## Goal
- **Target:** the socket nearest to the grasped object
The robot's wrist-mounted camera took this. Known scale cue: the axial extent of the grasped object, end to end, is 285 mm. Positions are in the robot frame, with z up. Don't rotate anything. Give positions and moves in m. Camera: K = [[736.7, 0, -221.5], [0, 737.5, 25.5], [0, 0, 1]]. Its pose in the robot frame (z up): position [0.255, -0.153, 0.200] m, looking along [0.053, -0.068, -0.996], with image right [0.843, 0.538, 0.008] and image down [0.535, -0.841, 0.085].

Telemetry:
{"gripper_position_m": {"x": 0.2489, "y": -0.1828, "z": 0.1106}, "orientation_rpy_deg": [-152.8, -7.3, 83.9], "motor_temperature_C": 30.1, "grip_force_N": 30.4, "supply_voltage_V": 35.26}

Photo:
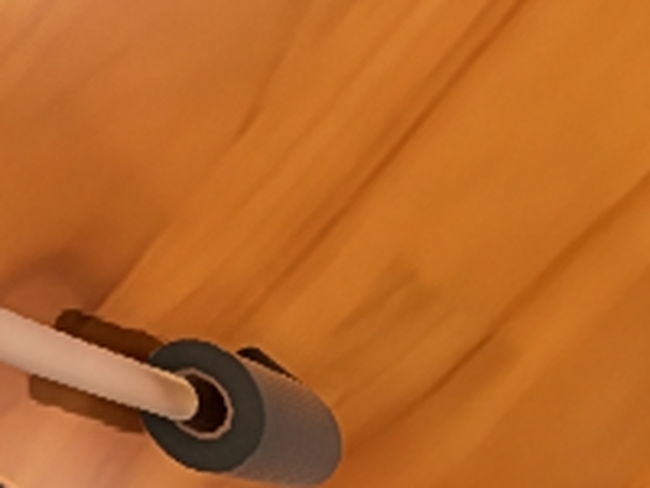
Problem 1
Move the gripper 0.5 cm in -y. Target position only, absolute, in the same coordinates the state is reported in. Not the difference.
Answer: {"x": 0.2489, "y": -0.1878, "z": 0.1106}
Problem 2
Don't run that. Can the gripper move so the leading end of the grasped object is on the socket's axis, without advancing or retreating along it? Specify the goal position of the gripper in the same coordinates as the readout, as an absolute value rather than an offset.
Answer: {"x": 0.2498, "y": -0.1817, "z": 0.1121}
